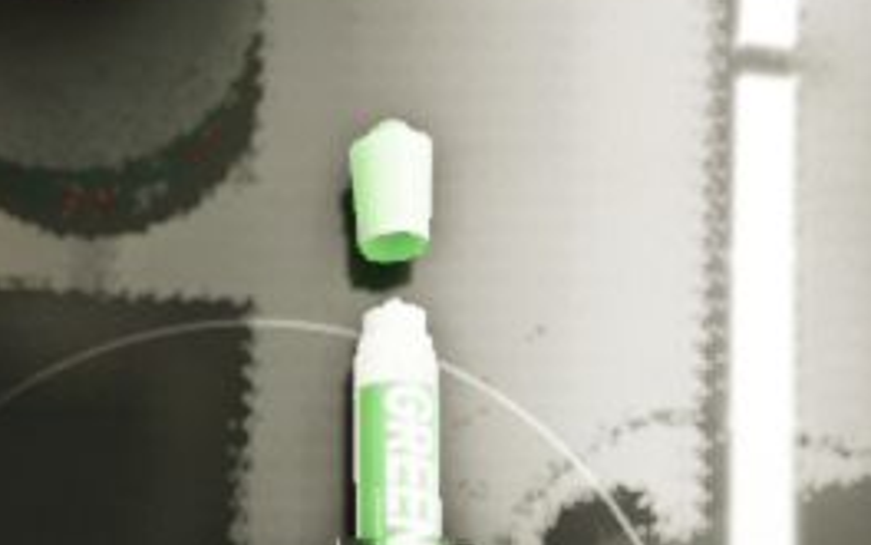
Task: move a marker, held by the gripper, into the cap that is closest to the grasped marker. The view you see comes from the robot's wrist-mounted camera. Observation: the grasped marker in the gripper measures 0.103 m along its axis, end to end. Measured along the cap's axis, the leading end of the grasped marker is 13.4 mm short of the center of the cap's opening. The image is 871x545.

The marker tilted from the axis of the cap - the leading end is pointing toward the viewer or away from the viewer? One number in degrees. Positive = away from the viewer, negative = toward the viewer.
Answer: 1
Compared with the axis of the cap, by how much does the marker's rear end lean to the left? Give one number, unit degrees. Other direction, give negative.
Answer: 1
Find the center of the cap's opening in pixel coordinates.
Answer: [393, 247]
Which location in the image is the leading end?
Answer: [394, 300]
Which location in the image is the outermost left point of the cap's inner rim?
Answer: [361, 249]
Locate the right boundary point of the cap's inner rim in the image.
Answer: [425, 244]
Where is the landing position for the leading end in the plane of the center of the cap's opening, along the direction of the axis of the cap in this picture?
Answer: [392, 243]
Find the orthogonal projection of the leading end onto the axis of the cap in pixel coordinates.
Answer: [395, 303]
